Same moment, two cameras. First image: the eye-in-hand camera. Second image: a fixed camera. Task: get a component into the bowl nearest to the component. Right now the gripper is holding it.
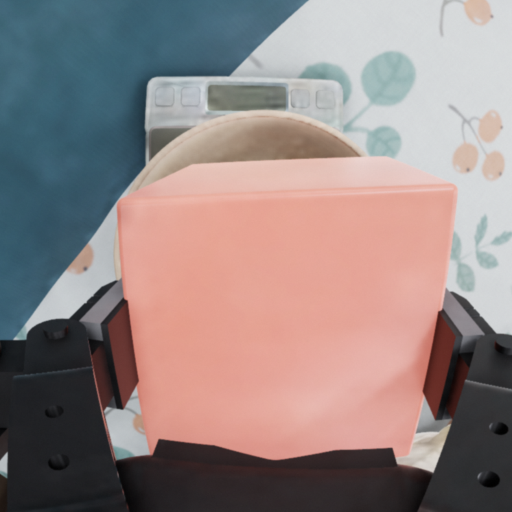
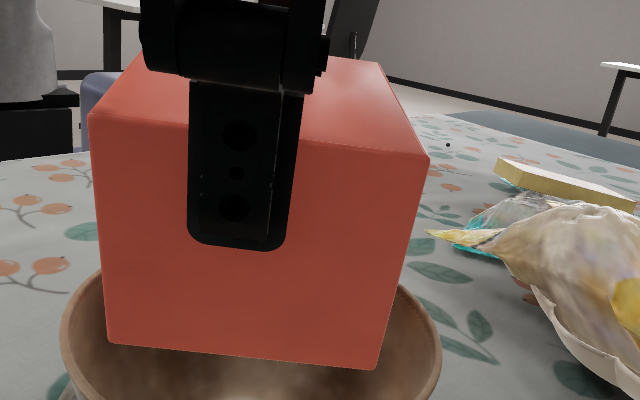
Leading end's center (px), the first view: [285, 259]
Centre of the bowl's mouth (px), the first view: [262, 264]
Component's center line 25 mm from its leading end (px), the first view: [284, 284]
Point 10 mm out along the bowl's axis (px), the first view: [264, 273]
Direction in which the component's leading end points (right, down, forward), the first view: [0.00, -0.19, 0.98]
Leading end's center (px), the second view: [250, 276]
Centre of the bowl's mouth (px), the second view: [259, 311]
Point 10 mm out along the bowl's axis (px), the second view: [262, 284]
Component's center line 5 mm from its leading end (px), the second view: [251, 264]
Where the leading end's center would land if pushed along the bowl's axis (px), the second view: [248, 296]
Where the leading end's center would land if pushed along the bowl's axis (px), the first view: [282, 252]
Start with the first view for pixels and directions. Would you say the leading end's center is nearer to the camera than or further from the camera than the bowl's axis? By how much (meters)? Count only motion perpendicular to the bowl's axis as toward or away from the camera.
0.0016 m nearer
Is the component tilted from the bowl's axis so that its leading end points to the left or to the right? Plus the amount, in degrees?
9° right
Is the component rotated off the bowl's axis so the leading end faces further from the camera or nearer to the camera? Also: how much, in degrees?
4° further
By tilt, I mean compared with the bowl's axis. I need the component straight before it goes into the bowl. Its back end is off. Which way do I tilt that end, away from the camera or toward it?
Away from the camera.
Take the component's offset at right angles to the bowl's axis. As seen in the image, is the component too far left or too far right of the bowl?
Too far right
